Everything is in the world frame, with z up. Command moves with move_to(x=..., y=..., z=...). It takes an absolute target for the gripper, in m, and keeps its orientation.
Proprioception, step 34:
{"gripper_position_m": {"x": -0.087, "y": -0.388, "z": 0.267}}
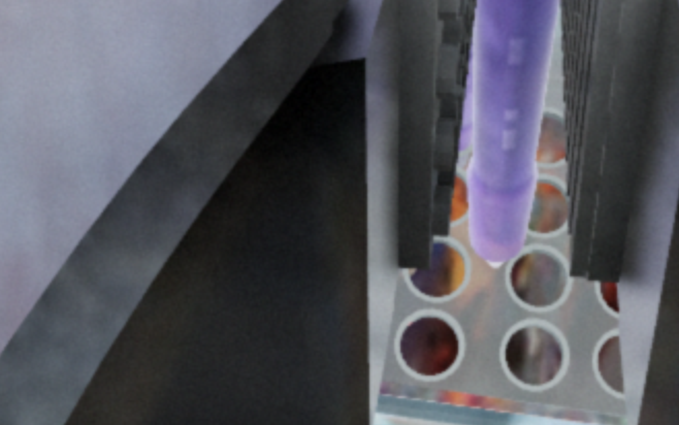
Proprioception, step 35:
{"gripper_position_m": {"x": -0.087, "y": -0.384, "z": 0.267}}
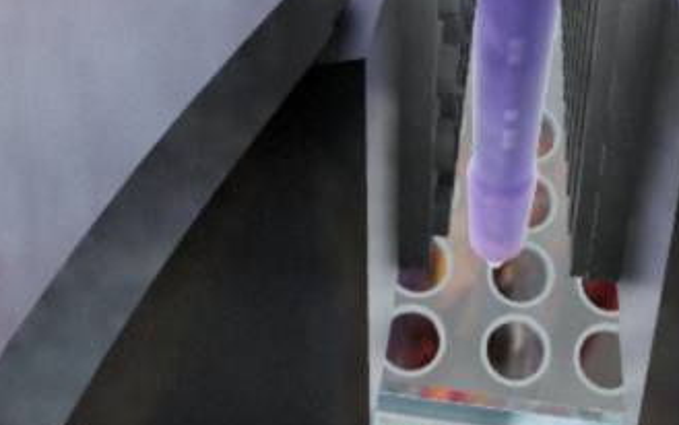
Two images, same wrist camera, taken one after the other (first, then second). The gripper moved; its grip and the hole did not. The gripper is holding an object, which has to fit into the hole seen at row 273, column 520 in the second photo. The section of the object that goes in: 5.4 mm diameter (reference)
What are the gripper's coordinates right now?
{"x": -0.087, "y": -0.384, "z": 0.267}
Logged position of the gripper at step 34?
{"x": -0.087, "y": -0.388, "z": 0.267}
